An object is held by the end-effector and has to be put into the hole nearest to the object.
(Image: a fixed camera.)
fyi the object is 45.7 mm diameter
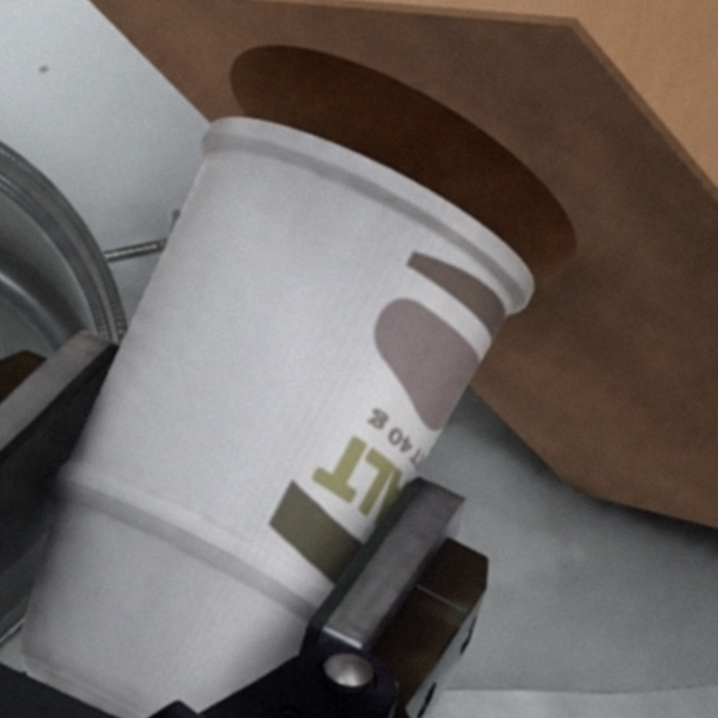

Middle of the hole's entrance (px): (400, 164)
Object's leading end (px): (370, 207)
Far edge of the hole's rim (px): (367, 219)
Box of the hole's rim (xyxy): [229, 45, 576, 276]
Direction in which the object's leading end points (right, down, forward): [0.46, -0.87, 0.17]
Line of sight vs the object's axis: 77 degrees
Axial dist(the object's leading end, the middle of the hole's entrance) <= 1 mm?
No
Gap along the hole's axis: 6.5 mm
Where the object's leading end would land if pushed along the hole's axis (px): (395, 165)
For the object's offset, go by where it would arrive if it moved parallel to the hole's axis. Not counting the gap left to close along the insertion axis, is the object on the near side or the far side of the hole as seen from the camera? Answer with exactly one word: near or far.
far
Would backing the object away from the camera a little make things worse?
Yes
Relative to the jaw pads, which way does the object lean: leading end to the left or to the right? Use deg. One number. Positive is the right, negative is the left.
1
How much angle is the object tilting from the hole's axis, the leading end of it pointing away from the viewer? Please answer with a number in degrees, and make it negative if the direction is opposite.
-6
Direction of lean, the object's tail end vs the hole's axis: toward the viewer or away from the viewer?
Away
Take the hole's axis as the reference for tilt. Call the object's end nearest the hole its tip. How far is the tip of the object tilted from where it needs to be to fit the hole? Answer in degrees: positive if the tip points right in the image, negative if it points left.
-3°
